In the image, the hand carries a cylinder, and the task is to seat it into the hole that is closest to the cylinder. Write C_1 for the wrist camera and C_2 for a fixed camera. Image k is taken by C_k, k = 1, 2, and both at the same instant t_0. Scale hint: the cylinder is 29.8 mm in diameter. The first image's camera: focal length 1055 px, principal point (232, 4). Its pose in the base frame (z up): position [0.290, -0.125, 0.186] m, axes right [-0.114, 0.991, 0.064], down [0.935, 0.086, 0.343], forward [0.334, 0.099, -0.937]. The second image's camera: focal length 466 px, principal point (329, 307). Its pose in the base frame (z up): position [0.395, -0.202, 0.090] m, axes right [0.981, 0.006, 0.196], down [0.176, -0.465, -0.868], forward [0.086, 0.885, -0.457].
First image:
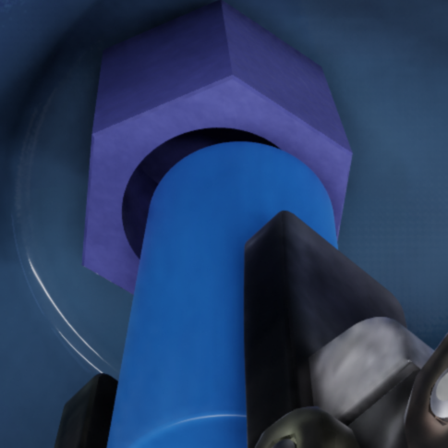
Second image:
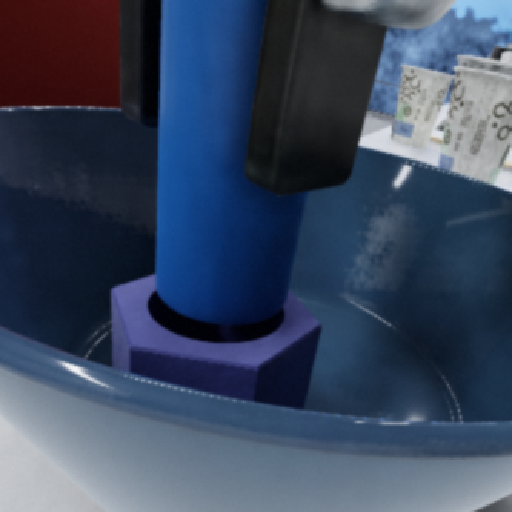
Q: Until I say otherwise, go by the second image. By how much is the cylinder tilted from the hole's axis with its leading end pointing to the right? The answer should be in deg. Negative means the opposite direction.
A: 0
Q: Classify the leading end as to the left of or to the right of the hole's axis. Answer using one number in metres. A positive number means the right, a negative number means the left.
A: 0.0007
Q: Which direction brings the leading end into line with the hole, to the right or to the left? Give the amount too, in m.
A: Left, 0.0007 m
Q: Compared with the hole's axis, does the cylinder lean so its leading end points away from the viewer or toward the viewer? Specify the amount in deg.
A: Away, 5°
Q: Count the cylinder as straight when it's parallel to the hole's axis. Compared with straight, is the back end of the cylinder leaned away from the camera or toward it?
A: Toward the camera
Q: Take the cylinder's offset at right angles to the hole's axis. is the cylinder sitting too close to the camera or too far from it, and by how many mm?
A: too far from the camera, 3.9 mm
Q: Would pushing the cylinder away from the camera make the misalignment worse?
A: Yes
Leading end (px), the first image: (240, 222)
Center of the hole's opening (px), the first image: (215, 211)
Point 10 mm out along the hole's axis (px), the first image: (218, 246)
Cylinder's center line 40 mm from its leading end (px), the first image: (236, 397)
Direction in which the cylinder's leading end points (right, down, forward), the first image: [0.02, -0.35, 0.94]
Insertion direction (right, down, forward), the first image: [-0.06, -0.34, 0.94]
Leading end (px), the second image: (223, 288)
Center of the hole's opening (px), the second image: (218, 306)
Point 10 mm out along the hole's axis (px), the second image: (222, 266)
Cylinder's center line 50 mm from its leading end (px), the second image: (250, 50)
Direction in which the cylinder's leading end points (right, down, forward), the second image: [-0.21, 0.82, 0.53]
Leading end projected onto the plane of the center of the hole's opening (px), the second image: (222, 298)
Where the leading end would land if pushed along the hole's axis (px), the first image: (239, 213)
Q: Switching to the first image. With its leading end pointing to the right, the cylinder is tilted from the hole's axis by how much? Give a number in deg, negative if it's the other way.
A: 5
